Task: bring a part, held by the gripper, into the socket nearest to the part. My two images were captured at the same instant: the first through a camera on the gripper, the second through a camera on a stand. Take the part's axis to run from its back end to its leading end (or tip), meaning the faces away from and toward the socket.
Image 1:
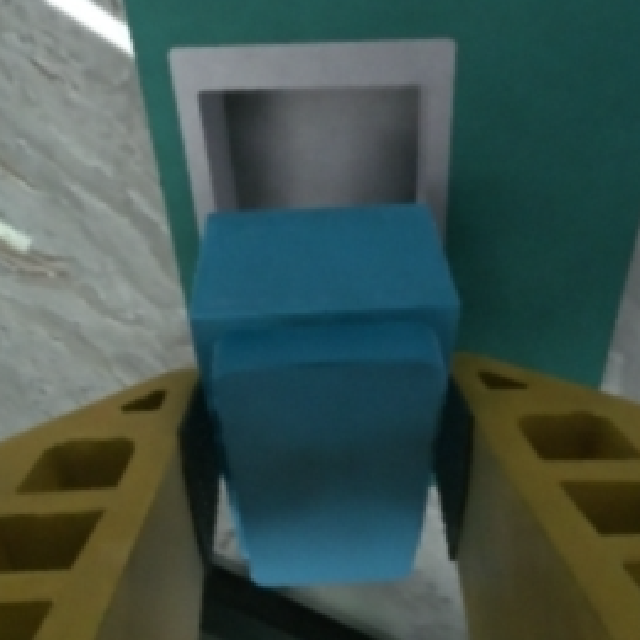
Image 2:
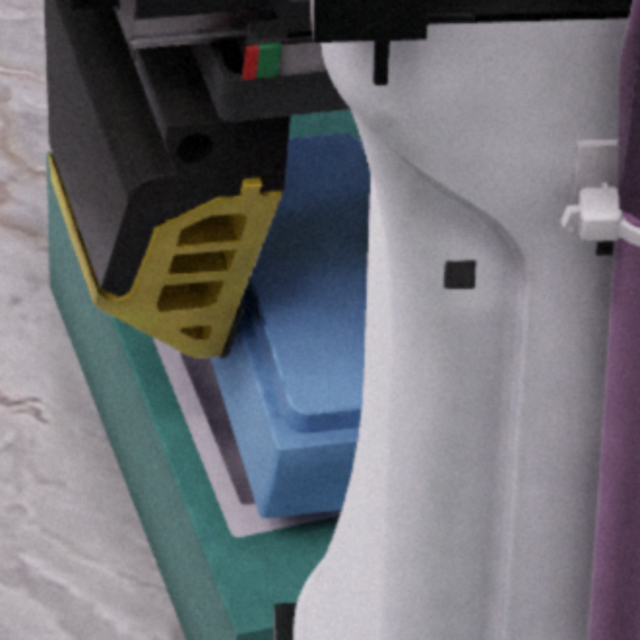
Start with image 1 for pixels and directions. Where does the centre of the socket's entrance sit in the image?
(321, 268)
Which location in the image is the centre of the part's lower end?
(321, 352)
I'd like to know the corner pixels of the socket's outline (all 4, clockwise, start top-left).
(196, 90), (429, 84), (417, 403), (245, 399)
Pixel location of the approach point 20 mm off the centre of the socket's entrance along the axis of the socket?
(312, 352)
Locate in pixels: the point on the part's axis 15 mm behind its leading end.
(326, 433)
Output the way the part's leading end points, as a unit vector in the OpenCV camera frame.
[-0.03, -0.58, 0.81]
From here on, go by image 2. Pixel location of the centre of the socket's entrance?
(283, 349)
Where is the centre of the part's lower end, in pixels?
(303, 361)
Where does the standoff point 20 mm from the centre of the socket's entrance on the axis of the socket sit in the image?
(284, 267)
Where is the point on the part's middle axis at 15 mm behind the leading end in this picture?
(317, 305)
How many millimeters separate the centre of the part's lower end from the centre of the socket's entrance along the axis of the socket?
8 mm
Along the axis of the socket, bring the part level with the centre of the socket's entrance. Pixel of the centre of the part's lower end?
(303, 395)
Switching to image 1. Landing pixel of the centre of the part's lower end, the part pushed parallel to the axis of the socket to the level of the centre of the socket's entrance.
(324, 318)
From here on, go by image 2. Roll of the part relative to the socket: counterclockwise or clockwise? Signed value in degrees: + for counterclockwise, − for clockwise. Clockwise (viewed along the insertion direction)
-2
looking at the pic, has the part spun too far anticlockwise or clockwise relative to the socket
clockwise
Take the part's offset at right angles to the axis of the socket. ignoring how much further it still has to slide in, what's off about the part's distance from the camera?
it's too close
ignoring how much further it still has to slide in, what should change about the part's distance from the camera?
make it farther
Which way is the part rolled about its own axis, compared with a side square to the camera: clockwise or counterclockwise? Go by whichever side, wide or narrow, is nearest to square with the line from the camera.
Counterclockwise
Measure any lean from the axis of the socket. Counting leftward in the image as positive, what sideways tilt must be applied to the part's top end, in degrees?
8°
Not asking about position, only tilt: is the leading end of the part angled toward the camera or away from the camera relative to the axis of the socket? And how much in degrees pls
5 degrees away
